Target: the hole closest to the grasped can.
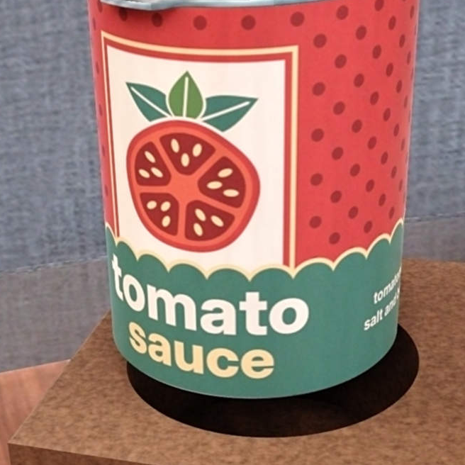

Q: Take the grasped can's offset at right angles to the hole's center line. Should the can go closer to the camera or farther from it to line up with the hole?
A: Closer
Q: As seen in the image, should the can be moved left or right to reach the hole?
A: Right
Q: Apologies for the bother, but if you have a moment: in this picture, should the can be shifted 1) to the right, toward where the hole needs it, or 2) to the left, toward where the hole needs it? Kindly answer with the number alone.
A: 1
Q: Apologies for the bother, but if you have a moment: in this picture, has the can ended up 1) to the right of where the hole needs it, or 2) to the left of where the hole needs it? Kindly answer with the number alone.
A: 2
